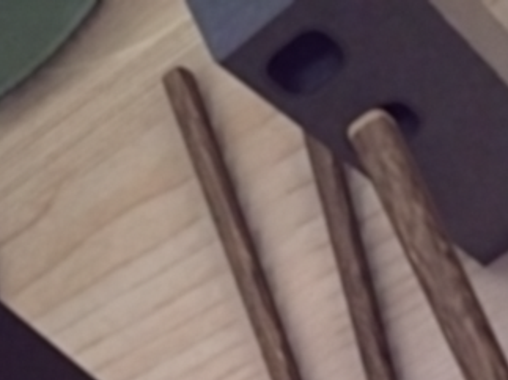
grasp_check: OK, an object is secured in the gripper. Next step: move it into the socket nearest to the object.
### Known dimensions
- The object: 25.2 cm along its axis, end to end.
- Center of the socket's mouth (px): (305, 62)
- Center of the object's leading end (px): (370, 126)
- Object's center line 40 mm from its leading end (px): (462, 321)
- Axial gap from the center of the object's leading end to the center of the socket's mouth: 17 mm
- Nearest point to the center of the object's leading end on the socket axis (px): (344, 139)
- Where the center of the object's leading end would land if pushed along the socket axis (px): (331, 50)
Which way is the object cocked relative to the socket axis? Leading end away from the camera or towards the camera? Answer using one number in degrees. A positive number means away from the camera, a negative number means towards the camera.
1
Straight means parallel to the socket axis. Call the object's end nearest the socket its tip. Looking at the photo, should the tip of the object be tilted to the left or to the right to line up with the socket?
To the left.
